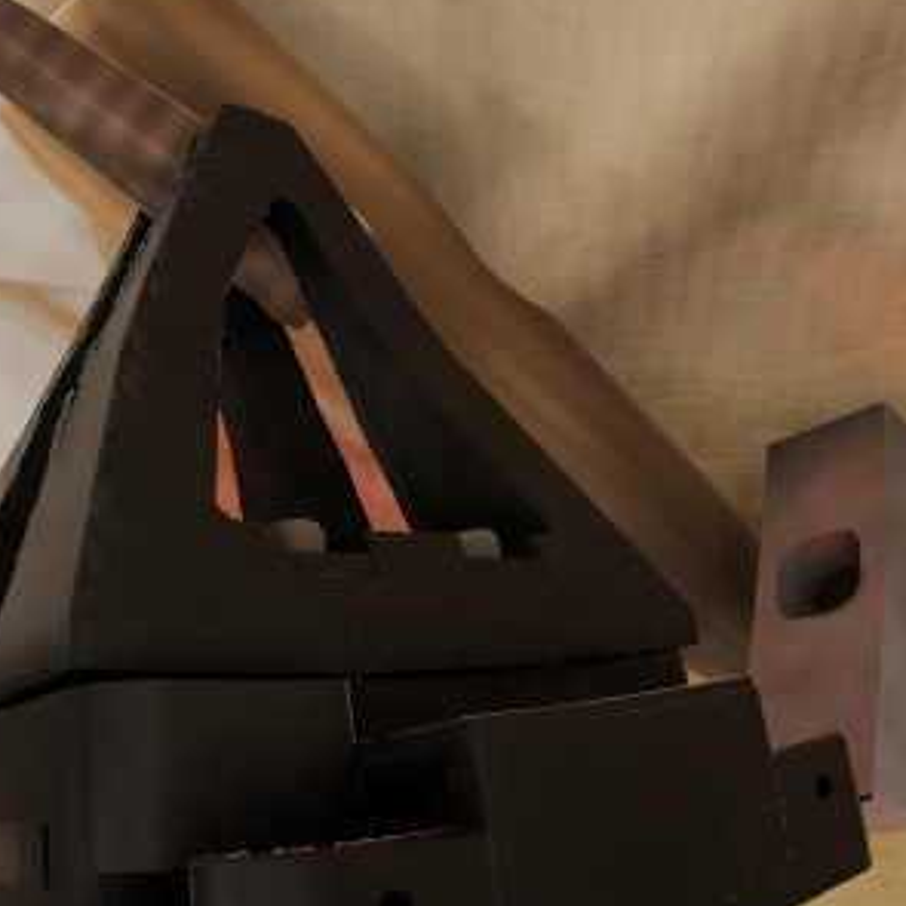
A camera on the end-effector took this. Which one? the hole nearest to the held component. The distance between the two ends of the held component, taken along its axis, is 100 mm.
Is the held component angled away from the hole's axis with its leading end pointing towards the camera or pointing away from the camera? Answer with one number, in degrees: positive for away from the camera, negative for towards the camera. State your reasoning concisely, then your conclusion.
If it were straight, the held component would be seen about 70° from end-on
It's seen about 79° from end-on
Its rear end leans 79 - 70 = 9° away from the camera, so its leading end points towards the camera
Answer: -9

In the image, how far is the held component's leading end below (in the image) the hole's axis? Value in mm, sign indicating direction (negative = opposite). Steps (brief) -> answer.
Leading end at (333, 279), hole at (817, 574)
Gap along the axis ≈ 118.8 mm
Pushed straight in, it lands at (784, 619)
Its miss has a component of 56.1 px down in the image
Scale that way ≈ 5.25 px/mm
Offset = 56.1 / 5.25 = 10.7 mm
Answer: +10.7
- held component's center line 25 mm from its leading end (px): (185, 174)
